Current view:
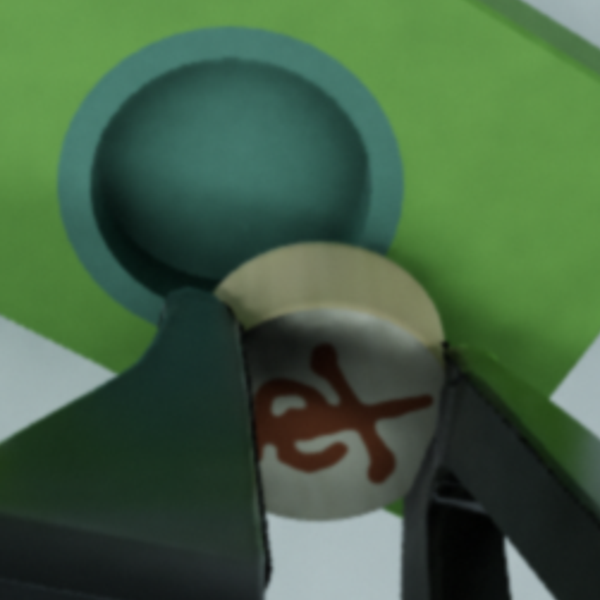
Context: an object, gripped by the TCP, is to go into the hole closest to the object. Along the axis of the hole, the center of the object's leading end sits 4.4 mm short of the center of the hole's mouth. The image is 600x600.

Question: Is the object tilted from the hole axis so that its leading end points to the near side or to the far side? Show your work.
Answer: Leading end at (317, 344)
10 mm back along its center line: (321, 404)
If it were straight, that would be at (321, 397)
The difference has a component of 7.5 px to the far side
At about 9.16 px/mm, that's 7.5 / 9.16 = 0.8 mm
Its back end leans asin(0.8 / 10) = 5° that way, so its leading end points to the near side
=> Near side
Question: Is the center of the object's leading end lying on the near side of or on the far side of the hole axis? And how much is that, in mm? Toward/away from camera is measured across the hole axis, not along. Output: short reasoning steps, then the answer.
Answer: Leading end at (317, 344), hole at (231, 190)
Gap along the axis ≈ 4.4 mm
Pushed straight in, it lands at (316, 323)
Its miss has a component of 134.0 px to the far side
Scale that way ≈ 9.0 px/mm
Offset = 134.0 / 9.0 = 14.9 mm
=> Far side, 14.9 mm
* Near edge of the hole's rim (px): (227, 57)
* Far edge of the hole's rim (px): (235, 314)
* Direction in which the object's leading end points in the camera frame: [-0.06, -0.49, 0.87]
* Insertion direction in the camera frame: [-0.05, -0.42, 0.91]
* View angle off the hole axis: 24°
